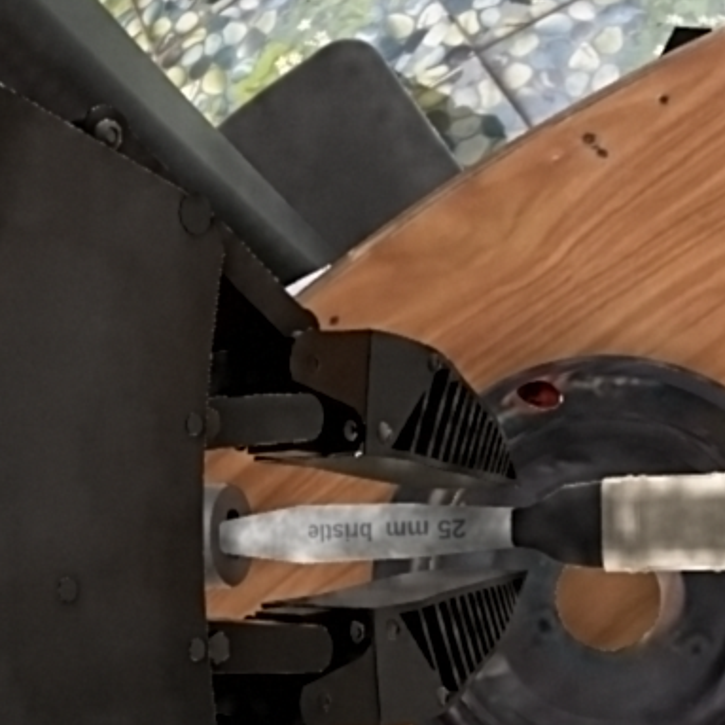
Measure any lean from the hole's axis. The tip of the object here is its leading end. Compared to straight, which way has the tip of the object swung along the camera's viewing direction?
Away from the camera

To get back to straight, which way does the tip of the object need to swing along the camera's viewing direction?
Toward the camera

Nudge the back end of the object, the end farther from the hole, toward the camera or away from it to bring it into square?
Away from it

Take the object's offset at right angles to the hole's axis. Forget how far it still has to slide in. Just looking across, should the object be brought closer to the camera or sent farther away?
farther away
